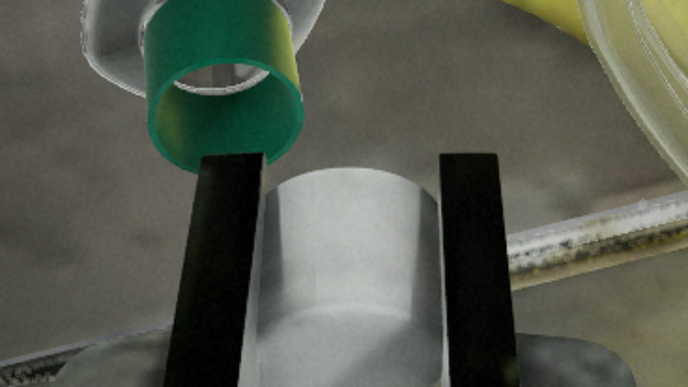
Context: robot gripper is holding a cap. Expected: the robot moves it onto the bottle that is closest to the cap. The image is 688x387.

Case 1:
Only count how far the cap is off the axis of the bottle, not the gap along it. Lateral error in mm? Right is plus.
12.7 mm
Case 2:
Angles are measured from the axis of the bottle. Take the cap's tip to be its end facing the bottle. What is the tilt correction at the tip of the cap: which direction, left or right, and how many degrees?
Left, 8°
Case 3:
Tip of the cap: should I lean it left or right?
Left.
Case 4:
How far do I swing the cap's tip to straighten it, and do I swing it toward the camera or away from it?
9°, away from the camera
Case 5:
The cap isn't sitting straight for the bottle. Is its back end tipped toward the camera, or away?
Away
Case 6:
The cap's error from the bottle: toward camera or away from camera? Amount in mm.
Away from camera, 0.8 mm.
